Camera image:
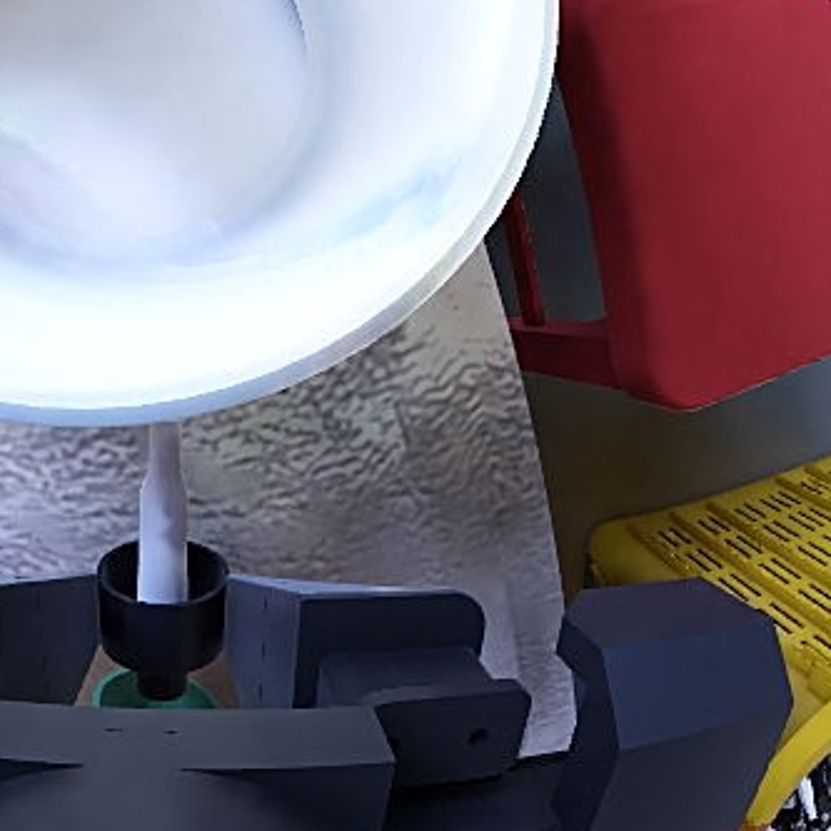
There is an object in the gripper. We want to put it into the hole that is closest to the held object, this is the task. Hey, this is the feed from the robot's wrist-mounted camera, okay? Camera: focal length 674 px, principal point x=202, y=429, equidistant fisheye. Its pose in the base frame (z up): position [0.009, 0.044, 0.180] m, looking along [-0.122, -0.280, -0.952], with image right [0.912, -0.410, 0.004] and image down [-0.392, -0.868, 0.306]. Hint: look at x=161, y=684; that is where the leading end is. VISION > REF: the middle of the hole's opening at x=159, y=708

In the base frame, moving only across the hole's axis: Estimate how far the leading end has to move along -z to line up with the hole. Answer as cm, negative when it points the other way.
0.2

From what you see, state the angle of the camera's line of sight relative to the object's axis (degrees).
49

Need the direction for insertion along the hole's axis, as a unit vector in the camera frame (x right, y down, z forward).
[-0.24, 0.92, 0.30]

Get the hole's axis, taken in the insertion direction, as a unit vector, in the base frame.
[-0.62, -0.78, 0.00]

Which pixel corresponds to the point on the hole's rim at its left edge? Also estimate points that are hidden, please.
x=100, y=690

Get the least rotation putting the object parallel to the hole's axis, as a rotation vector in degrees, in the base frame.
[-1, 1, -12]

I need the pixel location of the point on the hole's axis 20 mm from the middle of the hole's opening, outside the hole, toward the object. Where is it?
x=175, y=651

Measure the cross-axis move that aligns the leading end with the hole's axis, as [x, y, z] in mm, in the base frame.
[1.1, -0.8, -2.0]

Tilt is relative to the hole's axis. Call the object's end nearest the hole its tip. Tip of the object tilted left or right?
Right

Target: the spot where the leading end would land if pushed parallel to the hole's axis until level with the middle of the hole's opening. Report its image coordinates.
x=153, y=712

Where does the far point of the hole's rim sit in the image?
x=169, y=673

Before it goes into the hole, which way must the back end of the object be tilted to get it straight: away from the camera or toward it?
The back end must be tilted 3° away from the camera.

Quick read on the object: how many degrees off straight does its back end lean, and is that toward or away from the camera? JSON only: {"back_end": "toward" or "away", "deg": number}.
{"back_end": "toward", "deg": 3}

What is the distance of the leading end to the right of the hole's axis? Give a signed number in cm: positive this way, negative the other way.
-0.1

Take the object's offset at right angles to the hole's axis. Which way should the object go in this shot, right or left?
It should go right.

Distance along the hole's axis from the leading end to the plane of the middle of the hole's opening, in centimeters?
1.0 cm

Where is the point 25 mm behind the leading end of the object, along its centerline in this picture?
x=162, y=605
